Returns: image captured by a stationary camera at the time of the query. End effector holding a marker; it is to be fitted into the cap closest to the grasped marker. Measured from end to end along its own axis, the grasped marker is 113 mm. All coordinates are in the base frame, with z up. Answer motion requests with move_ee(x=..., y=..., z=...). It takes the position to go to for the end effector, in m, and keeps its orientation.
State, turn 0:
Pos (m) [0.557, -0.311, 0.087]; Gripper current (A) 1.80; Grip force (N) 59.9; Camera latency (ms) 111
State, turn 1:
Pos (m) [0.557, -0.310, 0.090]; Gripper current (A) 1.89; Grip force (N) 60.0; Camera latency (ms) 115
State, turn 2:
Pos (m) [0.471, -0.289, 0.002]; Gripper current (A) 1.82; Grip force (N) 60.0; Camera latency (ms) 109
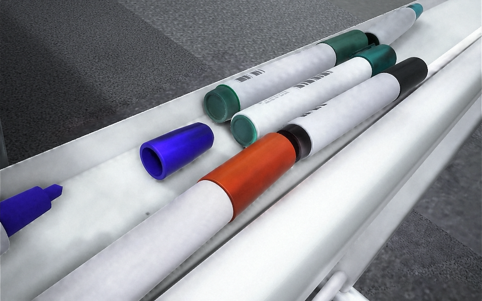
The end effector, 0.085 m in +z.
move_ee(x=0.471, y=-0.289, z=0.087)
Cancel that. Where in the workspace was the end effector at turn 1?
[0.557, -0.310, 0.090]
